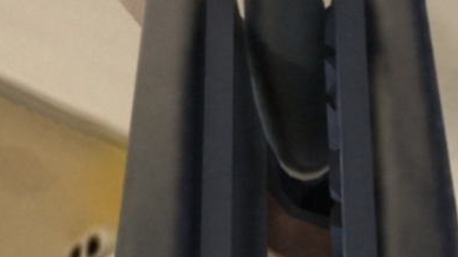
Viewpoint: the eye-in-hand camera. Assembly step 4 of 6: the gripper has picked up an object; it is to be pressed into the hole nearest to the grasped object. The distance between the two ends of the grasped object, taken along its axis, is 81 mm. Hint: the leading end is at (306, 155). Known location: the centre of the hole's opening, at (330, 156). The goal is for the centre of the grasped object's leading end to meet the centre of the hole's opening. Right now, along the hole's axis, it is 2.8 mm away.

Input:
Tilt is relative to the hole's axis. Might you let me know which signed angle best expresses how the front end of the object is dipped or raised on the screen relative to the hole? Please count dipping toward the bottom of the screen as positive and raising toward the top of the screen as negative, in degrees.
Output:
+12°

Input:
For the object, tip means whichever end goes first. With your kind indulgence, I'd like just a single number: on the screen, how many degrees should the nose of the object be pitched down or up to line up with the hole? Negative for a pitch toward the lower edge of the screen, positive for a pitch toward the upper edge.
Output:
+12°

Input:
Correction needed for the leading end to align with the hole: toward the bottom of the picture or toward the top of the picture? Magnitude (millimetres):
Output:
1 mm up

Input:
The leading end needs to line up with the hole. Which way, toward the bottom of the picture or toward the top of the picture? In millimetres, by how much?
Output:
1 mm up
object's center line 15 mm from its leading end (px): (293, 72)
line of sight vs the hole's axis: 14°
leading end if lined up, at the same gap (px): (329, 148)
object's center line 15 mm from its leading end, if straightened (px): (295, 108)
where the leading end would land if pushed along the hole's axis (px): (308, 162)
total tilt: 12°
